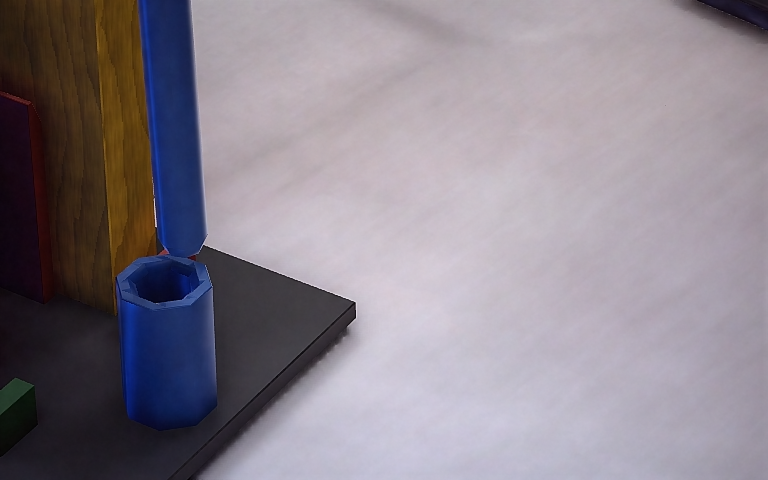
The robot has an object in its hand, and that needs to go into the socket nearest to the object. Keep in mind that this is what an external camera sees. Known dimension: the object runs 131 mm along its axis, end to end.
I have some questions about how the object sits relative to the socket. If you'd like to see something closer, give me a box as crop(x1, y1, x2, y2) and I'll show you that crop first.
crop(0, 80, 270, 350)
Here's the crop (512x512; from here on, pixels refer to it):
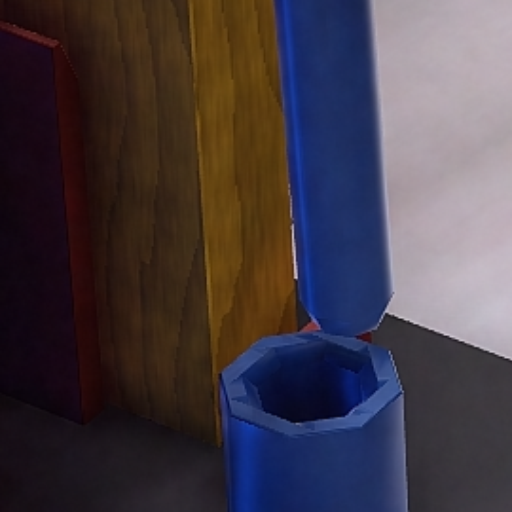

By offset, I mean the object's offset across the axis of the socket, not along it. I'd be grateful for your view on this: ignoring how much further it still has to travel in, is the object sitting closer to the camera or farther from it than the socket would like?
closer

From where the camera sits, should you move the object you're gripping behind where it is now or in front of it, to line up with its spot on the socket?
Behind

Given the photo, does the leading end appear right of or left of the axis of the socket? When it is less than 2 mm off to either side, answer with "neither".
right

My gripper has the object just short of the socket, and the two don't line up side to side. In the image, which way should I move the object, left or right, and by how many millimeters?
Left, 4.3 mm

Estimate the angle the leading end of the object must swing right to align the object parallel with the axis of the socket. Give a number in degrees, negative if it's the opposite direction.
-2

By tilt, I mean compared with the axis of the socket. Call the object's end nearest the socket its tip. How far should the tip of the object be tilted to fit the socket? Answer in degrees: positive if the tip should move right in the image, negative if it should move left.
-2°

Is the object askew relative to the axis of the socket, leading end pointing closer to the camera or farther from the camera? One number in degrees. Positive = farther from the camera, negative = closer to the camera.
0

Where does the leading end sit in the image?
(349,318)

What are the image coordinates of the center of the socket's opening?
(310,381)

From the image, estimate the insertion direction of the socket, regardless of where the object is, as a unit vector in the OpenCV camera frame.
[0.00, 0.81, 0.58]

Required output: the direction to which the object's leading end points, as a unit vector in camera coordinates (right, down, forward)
[0.03, 0.81, 0.59]

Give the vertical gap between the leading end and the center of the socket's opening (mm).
8.9 mm

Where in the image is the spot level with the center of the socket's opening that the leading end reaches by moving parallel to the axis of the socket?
(352,388)

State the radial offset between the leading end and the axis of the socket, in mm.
4.6 mm
